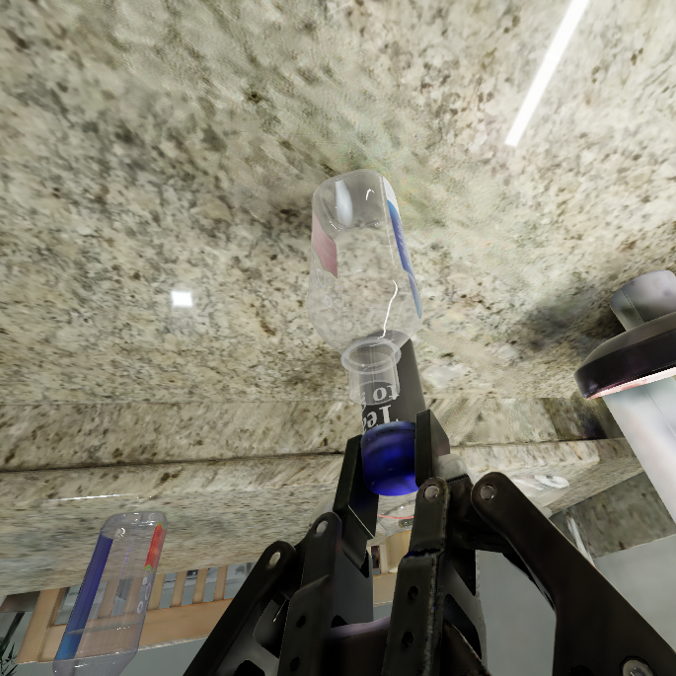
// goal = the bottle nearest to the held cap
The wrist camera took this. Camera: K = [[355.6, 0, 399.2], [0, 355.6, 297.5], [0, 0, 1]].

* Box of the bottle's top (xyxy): [349, 379, 399, 405]
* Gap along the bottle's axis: 23.7 mm
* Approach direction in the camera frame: [-0.15, -0.73, 0.67]
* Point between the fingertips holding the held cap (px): (397, 437)
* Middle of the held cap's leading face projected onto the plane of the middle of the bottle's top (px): (387, 391)

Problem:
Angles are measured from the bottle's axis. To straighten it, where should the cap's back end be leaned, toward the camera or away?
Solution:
It should be leaned away from the camera.

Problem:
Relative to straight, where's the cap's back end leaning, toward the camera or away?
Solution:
It's leaning toward the camera.
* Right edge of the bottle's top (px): (400, 389)
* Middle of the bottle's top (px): (375, 393)
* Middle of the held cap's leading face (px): (394, 438)

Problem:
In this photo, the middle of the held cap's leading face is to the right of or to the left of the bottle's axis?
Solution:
Right

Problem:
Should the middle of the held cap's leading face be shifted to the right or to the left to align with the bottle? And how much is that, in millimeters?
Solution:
Left, 6.4 mm
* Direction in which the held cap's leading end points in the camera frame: [-0.12, -0.66, 0.74]
